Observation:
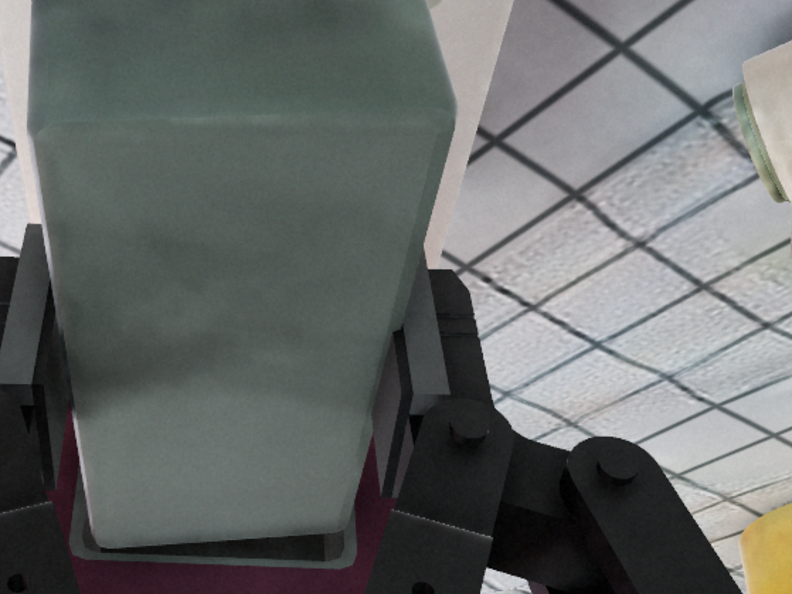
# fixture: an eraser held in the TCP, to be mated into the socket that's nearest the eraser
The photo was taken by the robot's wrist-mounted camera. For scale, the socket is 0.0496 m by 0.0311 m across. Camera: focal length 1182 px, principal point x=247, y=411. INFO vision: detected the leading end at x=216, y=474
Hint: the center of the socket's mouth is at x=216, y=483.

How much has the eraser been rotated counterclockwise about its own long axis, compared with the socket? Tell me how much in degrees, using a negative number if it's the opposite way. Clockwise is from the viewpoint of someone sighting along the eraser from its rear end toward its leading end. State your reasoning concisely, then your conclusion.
Across its leading end, its midline runs from x=95, y=482 to x=334, y=466
Matched to the socket, that would run from x=95, y=469 to x=336, y=479
So it's rolled about 7° counterclockwise
Final answer: 7
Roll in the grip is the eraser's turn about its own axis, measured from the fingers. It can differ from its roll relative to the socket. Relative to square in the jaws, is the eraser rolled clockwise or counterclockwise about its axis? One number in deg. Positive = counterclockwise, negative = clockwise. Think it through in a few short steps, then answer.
Across its leading end, its midline runs from x=95, y=482 to x=334, y=466
Square in the fingers, that would run from x=95, y=471 to x=335, y=477
So it's rolled about 6° counterclockwise
Final answer: 6
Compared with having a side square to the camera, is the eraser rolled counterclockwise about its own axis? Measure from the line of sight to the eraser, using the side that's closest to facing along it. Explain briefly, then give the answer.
Across its leading end, its midline runs from x=95, y=482 to x=334, y=466
Square to the camera, that would run from x=95, y=469 to x=336, y=479
So it's rolled about 7° counterclockwise
Final answer: yes
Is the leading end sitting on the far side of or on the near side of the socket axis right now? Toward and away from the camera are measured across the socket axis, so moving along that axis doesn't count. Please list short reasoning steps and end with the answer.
Leading end at x=216, y=474, socket at x=216, y=483
Gap along the axis ≈ 0.5 mm
Pushed straight in, it lands at x=216, y=475
Its miss has a component of 7.6 px to the far side
Scale that way ≈ 4.56 px/mm
Offset = 7.6 / 4.56 = 1.7 mm
Final answer: far side
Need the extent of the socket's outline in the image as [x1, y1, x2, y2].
[80, 409, 344, 562]
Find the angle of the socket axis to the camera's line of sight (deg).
27 degrees
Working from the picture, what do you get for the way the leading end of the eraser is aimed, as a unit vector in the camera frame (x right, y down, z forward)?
[-0.04, 0.52, 0.86]
